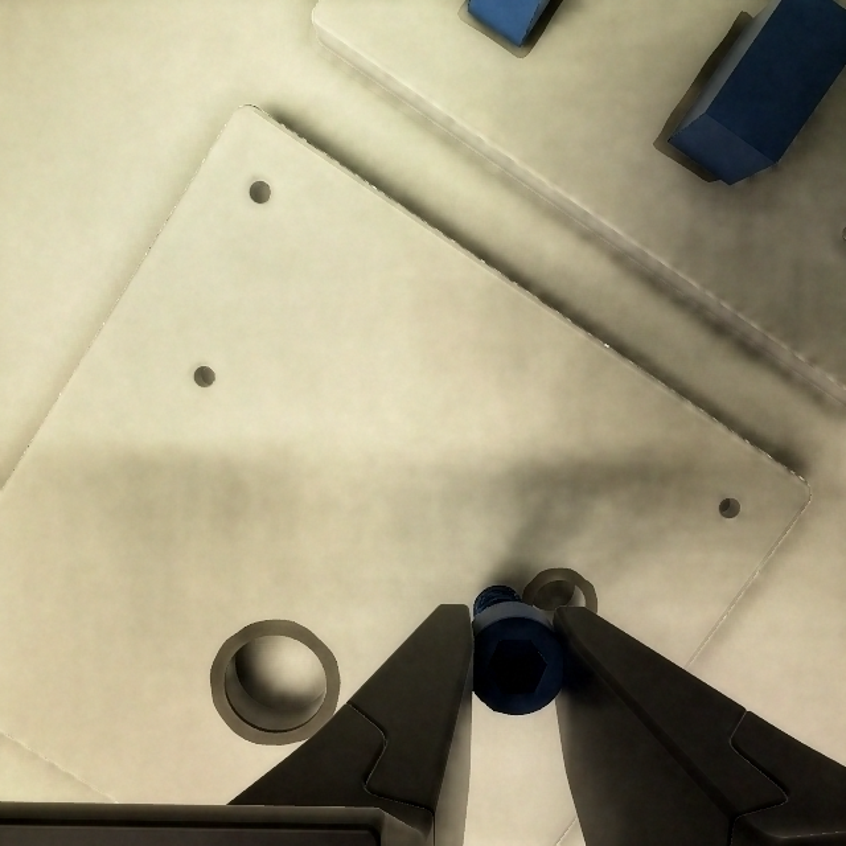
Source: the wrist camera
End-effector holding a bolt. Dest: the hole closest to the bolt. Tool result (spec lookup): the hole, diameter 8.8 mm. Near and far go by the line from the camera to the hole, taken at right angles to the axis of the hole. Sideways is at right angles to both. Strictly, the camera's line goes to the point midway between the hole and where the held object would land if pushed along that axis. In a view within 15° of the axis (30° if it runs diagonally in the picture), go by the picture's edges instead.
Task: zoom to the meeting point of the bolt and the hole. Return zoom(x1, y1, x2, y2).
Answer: zoom(360, 500, 630, 770)
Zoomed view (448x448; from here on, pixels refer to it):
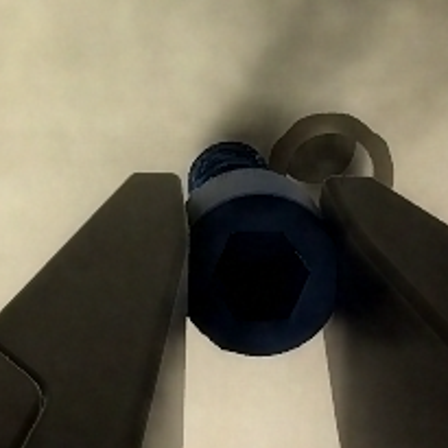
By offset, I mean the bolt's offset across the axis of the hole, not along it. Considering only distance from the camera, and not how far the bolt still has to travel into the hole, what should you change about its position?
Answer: Move it farther from the camera
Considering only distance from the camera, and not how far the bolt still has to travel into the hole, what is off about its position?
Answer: It is too close to the camera
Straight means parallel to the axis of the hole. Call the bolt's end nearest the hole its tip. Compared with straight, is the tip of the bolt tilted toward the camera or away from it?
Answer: The tip is tilted 5° away from the camera.
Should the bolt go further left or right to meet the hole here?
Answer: right
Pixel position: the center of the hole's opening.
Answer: (330, 175)
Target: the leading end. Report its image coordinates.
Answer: (228, 181)
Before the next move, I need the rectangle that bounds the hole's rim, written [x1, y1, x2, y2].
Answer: [286, 133, 374, 218]
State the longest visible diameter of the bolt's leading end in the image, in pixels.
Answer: 85 px
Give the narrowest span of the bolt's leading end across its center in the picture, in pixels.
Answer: 82 px
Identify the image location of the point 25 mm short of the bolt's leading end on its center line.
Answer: (255, 262)
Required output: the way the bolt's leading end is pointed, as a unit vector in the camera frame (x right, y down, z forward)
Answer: [0.01, -0.02, 1.00]
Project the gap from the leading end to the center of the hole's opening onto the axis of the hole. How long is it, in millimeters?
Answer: 2.3 mm
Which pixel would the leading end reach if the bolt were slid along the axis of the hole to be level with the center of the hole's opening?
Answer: (226, 173)
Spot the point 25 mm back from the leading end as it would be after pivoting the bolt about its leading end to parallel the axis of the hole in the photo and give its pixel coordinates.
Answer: (258, 292)
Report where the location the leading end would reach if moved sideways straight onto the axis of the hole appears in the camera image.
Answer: (334, 183)
